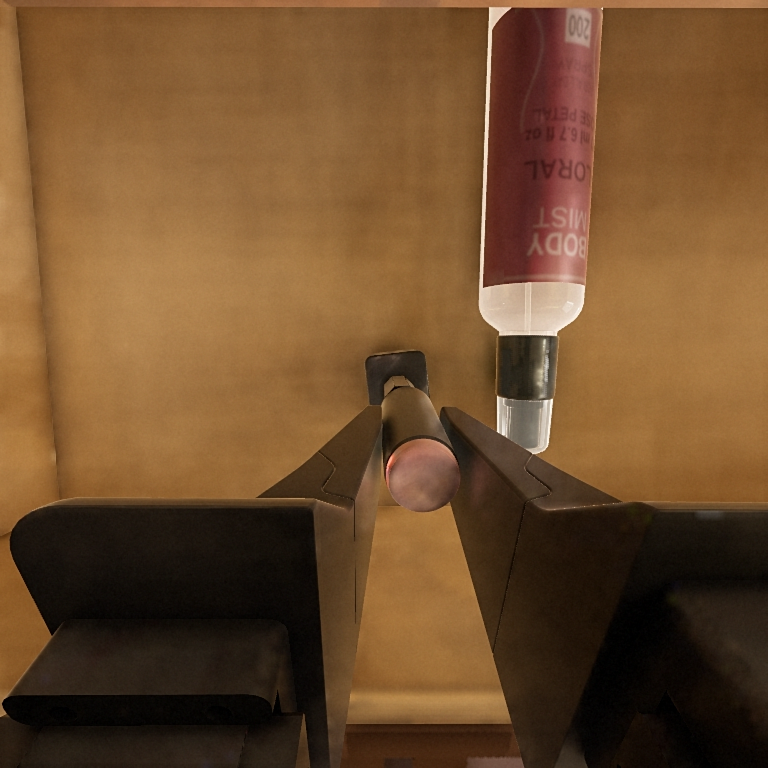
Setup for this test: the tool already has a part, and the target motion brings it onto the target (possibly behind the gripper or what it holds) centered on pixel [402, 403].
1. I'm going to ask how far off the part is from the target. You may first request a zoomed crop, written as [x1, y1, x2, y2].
[350, 360, 480, 490]
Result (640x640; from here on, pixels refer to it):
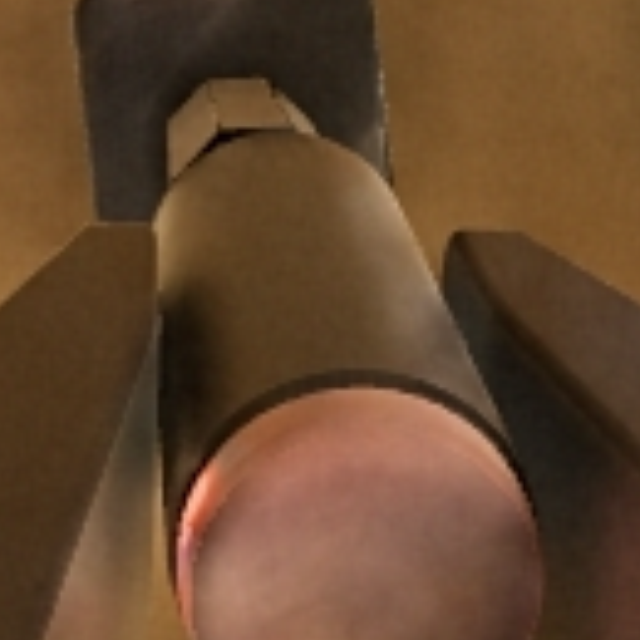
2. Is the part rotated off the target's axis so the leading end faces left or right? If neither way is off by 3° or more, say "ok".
ok
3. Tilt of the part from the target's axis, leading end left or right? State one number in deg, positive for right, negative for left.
-1.0
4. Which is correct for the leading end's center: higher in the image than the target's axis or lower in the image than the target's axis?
Lower
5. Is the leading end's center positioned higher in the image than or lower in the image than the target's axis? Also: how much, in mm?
2.1 mm lower
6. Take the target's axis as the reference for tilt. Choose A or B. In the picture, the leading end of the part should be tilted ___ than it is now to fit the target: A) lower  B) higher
A
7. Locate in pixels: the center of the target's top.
(259, 216)
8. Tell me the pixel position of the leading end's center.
(279, 258)
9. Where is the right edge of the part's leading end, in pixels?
(409, 258)
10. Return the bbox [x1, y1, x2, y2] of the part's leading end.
[148, 131, 409, 382]
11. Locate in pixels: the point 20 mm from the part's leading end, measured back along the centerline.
(306, 366)
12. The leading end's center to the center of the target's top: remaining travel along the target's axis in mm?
Unclear when looking along the axis: roughly 0 to 13 mm. A look from the side would settle it.
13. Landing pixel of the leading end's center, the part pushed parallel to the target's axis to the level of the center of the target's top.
(274, 246)
